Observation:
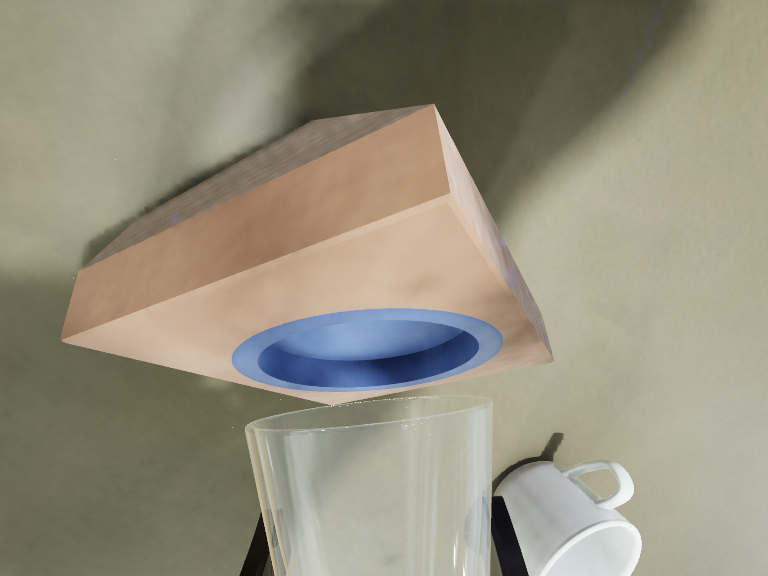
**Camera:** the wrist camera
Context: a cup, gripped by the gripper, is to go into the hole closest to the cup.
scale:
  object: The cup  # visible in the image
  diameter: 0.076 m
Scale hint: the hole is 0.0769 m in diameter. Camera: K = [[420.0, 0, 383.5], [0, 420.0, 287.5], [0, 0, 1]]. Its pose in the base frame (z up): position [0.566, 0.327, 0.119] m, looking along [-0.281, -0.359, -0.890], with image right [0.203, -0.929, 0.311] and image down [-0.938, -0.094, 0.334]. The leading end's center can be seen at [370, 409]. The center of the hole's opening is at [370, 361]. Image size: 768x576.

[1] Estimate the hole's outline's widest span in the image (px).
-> 222 px
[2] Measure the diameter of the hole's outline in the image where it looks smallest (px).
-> 66 px
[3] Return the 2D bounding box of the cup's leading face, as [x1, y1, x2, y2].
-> [244, 394, 492, 430]
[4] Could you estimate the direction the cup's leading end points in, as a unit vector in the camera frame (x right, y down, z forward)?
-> [-0.10, -0.98, 0.19]
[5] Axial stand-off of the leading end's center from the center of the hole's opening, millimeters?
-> 18.2 mm
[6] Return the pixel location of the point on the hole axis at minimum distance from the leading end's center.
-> [373, 413]
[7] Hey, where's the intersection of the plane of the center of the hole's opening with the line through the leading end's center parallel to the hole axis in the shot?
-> [366, 354]
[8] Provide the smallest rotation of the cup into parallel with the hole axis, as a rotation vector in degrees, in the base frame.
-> [-5, 14, -5]
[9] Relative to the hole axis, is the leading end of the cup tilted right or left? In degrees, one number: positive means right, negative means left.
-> -1
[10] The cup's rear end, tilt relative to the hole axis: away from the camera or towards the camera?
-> away
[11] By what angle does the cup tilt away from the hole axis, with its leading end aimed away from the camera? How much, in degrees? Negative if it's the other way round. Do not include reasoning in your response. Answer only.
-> -15
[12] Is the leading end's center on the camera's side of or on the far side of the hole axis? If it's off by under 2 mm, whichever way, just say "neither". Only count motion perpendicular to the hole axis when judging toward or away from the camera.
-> camera's side
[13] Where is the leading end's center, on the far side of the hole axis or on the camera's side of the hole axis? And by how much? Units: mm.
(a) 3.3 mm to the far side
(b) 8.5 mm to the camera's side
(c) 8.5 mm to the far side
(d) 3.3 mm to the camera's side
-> b
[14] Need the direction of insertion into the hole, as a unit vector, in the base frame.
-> [0.70, 0.00, -0.72]
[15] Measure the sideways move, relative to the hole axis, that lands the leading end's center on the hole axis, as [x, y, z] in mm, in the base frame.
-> [-5.5, -3.9, -5.3]
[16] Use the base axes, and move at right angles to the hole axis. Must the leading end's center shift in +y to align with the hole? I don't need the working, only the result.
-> no
